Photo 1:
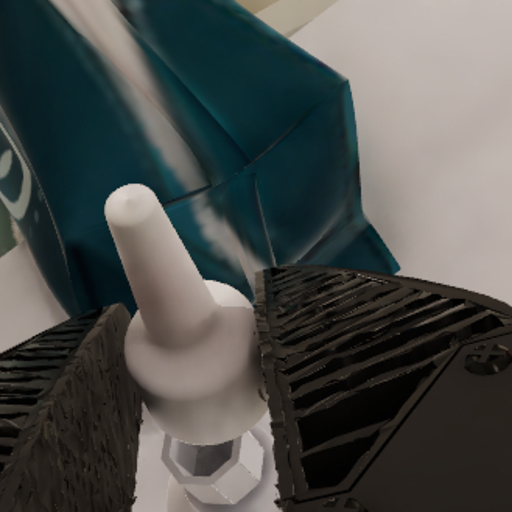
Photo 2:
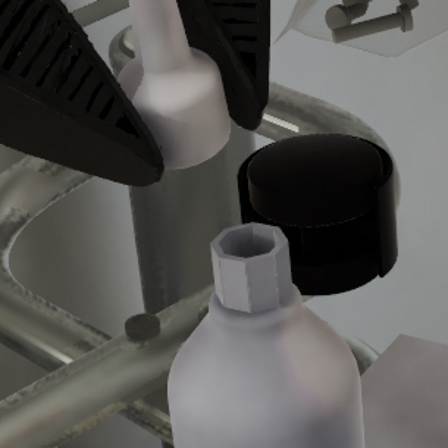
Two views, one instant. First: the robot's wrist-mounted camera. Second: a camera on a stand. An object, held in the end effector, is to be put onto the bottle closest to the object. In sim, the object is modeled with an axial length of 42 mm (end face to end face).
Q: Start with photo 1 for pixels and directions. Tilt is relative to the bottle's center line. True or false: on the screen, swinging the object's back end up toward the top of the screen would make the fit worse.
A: True
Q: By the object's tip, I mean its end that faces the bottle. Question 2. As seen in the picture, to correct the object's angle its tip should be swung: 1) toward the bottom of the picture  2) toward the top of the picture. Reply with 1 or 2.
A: 2
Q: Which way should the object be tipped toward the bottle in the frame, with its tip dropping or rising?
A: rising
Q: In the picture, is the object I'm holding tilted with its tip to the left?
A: Yes
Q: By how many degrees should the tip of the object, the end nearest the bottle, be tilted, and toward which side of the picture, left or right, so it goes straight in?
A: 6.4° to the right
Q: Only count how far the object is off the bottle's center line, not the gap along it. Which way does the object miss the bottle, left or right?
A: right
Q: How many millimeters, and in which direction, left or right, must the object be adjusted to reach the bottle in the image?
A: 11 mm, left
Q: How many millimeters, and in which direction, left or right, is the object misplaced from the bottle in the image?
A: 11 mm, right
